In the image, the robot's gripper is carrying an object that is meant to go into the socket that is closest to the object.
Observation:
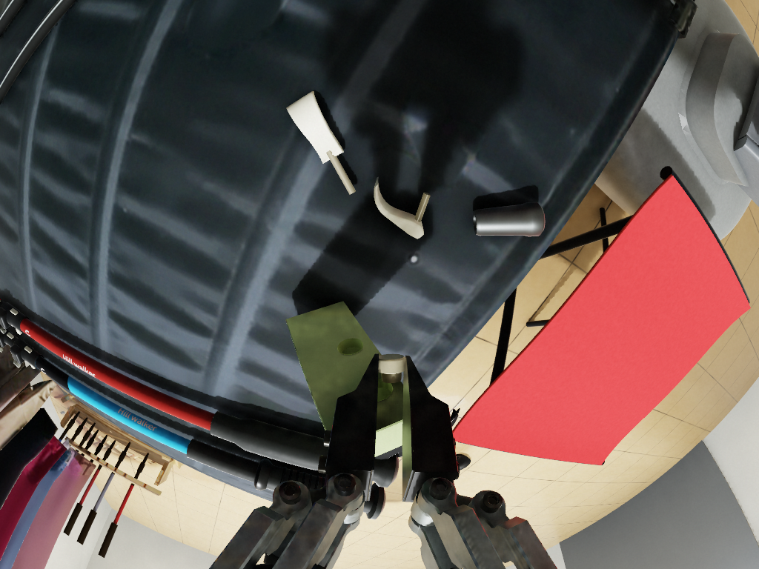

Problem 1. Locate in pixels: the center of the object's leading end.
[391, 380]
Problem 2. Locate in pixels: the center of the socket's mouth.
[377, 389]
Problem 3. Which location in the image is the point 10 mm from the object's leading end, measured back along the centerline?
[390, 356]
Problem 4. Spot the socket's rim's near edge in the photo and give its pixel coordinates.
[378, 401]
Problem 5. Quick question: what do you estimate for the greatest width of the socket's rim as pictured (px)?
31
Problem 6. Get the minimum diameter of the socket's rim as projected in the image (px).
23
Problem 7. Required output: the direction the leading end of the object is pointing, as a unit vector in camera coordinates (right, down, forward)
[0.04, 1.00, 0.00]
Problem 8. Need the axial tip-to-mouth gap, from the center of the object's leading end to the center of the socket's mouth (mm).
6
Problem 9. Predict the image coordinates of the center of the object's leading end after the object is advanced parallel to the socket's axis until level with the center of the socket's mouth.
[392, 389]
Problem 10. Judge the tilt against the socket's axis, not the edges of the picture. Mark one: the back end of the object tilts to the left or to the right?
right
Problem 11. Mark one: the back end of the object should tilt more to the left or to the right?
left
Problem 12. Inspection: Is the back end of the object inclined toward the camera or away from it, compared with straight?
The back end is inclined 28° away from the camera.
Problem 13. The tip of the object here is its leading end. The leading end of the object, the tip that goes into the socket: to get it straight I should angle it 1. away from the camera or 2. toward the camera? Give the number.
1
